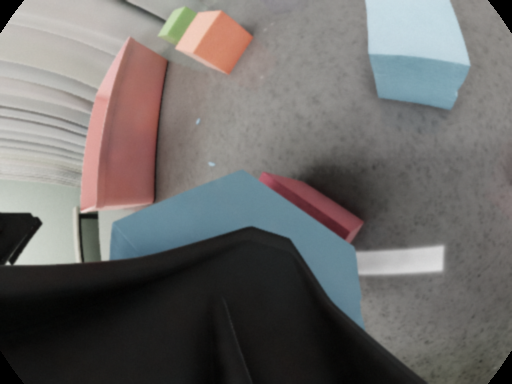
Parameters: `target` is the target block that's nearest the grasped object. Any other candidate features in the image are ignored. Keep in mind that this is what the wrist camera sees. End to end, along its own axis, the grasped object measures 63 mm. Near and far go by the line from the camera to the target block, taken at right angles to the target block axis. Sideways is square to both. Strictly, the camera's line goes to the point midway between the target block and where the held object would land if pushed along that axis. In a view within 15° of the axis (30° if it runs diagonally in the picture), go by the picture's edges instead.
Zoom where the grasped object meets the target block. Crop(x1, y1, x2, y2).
crop(160, 90, 420, 350)
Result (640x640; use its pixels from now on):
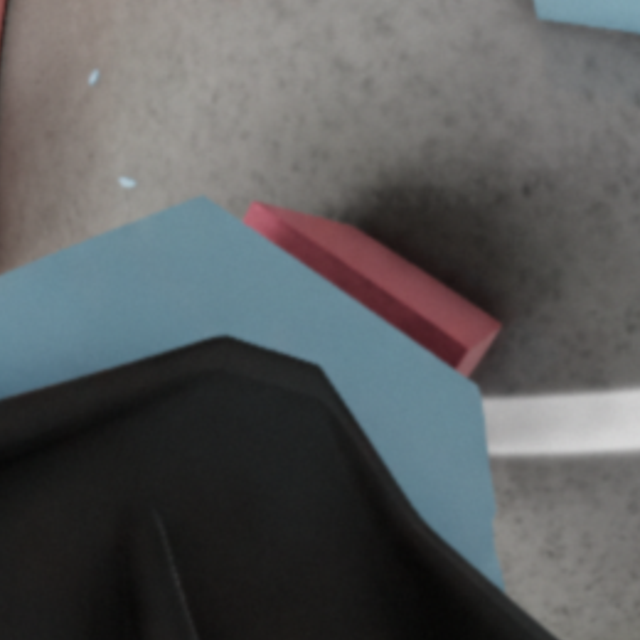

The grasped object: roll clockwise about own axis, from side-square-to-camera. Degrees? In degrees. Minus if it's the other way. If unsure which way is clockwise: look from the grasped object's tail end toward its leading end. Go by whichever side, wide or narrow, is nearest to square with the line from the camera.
5

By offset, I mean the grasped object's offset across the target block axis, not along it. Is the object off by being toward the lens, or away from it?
Toward the lens, 3.0 mm.

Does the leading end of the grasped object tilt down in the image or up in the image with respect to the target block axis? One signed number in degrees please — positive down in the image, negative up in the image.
-21

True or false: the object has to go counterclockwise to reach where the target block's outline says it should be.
True.

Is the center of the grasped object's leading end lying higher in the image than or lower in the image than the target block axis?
lower

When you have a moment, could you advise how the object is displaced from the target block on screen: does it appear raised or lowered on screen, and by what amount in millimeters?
Lowered, 4.7 mm

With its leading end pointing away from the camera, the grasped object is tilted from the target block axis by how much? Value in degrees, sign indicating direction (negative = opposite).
8

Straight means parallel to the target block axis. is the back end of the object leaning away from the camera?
no

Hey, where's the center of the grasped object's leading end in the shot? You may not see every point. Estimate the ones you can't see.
[253, 410]

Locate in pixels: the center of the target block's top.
[282, 377]

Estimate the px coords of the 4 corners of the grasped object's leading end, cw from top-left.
[200, 191], [480, 386], [291, 562], [84, 414]

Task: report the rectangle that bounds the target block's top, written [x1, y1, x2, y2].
[151, 196, 471, 550]

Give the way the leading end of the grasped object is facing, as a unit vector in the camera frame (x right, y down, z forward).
[0.34, -0.23, 0.91]

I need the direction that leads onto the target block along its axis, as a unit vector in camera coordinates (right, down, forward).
[0.59, 0.06, 0.81]

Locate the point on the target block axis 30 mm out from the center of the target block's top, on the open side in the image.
[195, 401]

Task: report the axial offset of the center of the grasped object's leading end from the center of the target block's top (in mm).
18.4 mm

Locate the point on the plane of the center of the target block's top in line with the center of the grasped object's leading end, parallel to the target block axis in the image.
[300, 393]
